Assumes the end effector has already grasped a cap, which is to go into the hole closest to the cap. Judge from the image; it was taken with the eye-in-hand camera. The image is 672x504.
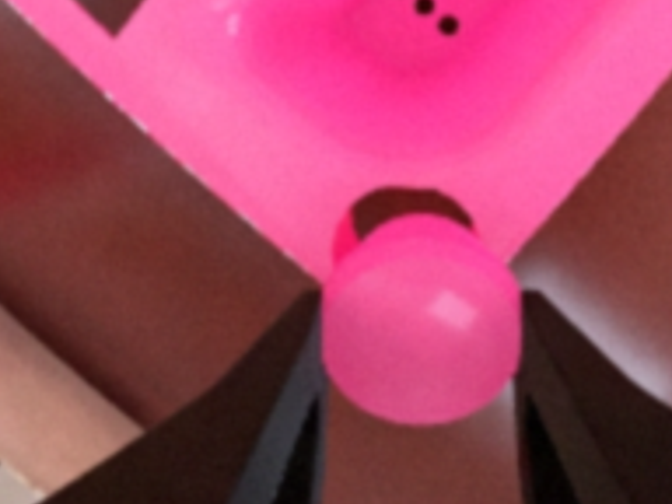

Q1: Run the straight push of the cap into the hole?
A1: Not yet. Swing the cap's rear end 11 degrees toward the viewer, pivoting on its leading end. Move the cap 2.5 mm to the left and 2.7 mm toward the viewer. Then guide it straight in.
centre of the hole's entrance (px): (406, 255)
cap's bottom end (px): (421, 278)
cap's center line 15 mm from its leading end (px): (421, 327)
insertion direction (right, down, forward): [0.01, -0.06, 1.00]
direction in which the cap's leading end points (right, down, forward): [-0.01, -0.25, 0.97]
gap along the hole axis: 3.3 mm
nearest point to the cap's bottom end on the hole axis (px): (406, 261)
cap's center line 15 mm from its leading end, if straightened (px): (419, 309)
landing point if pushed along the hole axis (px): (421, 272)
